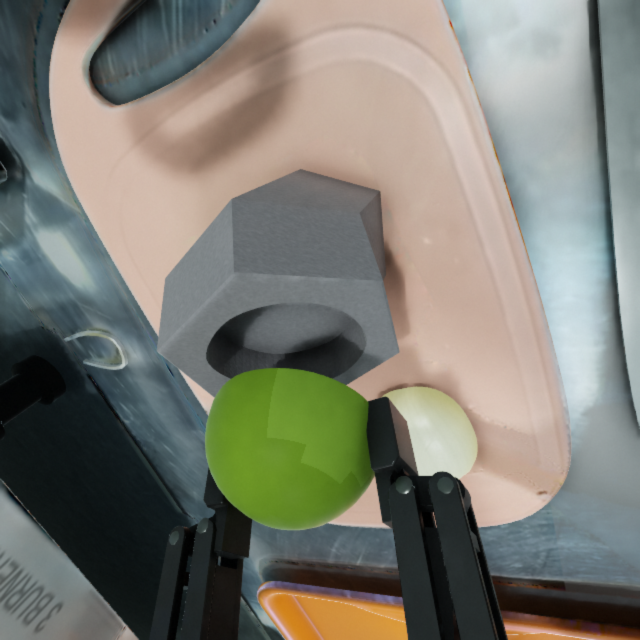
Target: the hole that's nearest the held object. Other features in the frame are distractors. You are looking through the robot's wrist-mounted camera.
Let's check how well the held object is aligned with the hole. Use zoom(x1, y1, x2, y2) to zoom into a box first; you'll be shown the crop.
zoom(130, 200, 520, 590)
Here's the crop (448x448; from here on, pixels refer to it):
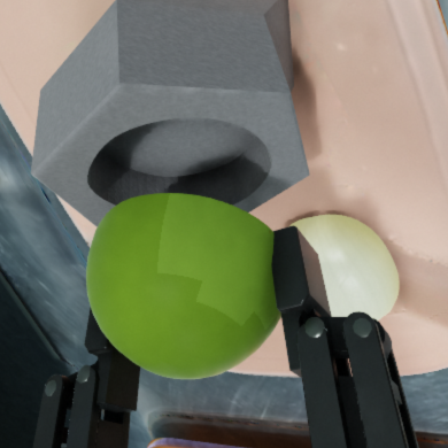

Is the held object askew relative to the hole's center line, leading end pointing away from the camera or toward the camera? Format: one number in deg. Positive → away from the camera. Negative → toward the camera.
+14

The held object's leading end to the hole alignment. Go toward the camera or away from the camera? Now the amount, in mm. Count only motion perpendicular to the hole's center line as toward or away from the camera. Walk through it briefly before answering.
Leading end at x=192, y=261, hole at x=182, y=175
Gap along the axis ≈ 27.0 mm
Pushed straight in, it lands at x=182, y=179
Its miss has a component of 3.8 px away from the camera
Scale that way ≈ 1.74 px/mm
Offset = 3.8 / 1.74 = 2.2 mm
=> toward, 2.2 mm
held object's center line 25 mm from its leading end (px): x=175, y=350
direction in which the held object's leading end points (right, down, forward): [0.12, -0.62, 0.77]
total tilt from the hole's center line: 21 degrees
